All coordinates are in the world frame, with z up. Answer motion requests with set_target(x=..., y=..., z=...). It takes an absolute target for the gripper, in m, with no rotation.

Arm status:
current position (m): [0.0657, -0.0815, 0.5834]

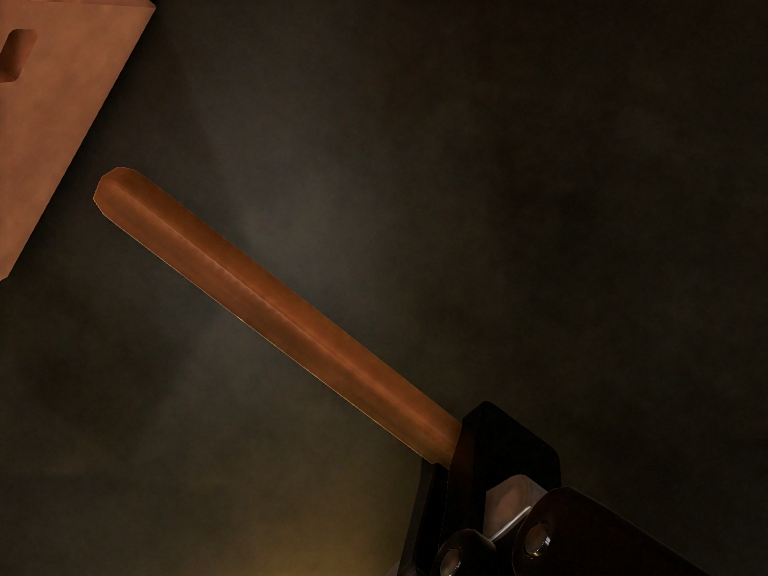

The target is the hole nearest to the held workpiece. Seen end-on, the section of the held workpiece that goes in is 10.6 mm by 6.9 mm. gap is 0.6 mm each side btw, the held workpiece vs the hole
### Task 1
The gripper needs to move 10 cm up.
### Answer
set_target(x=0.0657, y=-0.0815, z=0.6834)
